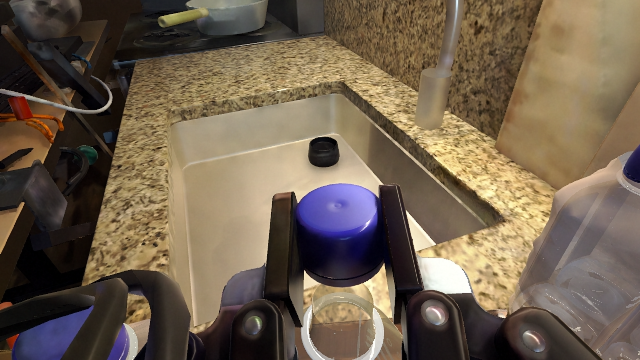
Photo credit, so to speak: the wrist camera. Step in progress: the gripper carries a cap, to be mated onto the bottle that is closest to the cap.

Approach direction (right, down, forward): [0.04, 0.80, 0.60]
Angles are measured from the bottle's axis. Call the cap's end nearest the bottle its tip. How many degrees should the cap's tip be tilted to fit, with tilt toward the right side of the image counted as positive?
-4°
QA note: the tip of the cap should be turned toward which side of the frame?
Left
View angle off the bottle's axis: 34 degrees
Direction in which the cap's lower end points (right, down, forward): [0.10, 0.84, 0.54]
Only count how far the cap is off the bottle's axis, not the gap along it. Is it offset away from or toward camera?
Away
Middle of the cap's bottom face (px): (342, 254)
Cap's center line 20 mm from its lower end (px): (338, 209)
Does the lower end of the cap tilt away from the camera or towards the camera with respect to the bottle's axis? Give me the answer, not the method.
Towards
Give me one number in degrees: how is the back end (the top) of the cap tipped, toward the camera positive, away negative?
-4°
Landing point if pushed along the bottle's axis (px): (342, 288)
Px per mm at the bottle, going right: 2.7
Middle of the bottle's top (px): (342, 301)
